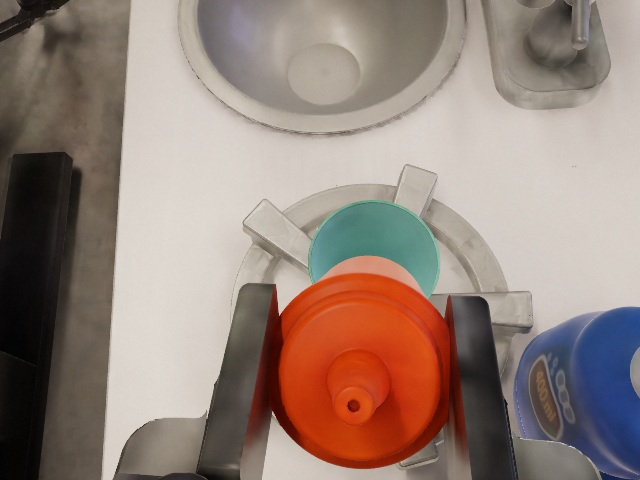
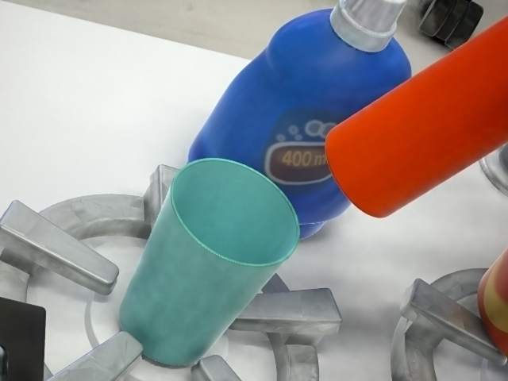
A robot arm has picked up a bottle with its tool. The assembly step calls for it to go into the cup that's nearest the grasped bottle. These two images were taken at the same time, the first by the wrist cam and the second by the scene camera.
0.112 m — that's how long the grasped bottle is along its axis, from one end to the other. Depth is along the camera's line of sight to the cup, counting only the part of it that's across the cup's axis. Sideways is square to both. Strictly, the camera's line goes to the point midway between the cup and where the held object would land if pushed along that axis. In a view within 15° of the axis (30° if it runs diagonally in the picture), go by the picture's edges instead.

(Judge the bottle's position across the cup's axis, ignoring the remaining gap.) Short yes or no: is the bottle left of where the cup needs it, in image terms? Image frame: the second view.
No
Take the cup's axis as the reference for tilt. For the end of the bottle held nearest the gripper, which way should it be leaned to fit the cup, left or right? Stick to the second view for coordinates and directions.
left
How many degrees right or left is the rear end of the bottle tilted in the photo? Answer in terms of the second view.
21° right.
